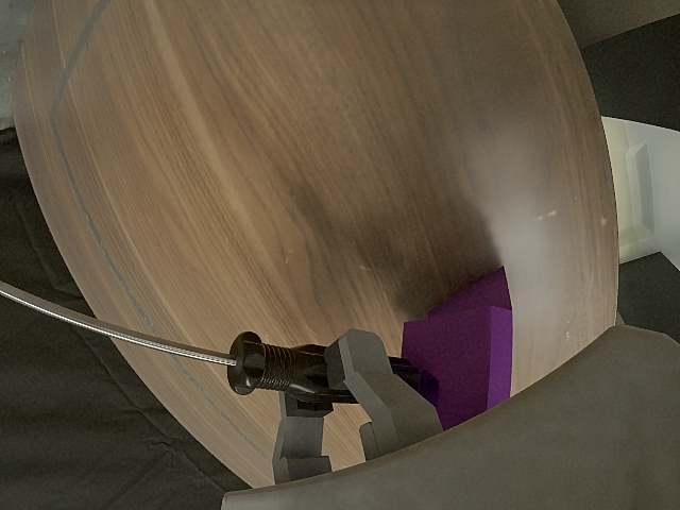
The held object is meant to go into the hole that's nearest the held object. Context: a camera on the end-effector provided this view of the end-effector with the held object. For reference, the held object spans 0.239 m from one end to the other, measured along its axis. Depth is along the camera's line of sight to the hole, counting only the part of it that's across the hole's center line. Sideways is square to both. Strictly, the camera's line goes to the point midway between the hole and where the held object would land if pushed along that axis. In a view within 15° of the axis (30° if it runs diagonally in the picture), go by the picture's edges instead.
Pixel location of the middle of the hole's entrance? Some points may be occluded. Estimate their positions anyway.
(423, 393)

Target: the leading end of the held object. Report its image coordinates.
(407, 380)

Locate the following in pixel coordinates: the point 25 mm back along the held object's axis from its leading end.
(370, 378)

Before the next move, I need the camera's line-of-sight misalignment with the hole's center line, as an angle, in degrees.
50°

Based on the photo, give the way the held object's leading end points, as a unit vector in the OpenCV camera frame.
[0.79, 0.31, 0.53]

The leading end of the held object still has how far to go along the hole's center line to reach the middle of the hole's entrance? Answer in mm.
2.7 mm

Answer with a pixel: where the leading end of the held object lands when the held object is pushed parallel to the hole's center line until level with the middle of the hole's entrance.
(411, 381)

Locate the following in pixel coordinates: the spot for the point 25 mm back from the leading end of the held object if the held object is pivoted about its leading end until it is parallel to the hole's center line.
(363, 378)

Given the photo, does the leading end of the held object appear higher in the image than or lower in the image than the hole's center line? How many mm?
Higher, 6.2 mm

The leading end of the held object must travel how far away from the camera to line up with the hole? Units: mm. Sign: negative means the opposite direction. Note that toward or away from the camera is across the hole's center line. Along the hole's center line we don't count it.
-10.0

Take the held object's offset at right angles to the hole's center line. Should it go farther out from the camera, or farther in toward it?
Farther in toward the camera, 10.0 mm.

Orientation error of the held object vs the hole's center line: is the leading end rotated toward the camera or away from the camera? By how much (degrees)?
Away, 13°

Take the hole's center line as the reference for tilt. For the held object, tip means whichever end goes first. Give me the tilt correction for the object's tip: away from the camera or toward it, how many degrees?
Toward the camera, 13°

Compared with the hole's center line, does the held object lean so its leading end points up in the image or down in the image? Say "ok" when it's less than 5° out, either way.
ok

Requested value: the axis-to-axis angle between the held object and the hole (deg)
13°

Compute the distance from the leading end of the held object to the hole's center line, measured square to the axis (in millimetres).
11.8 mm
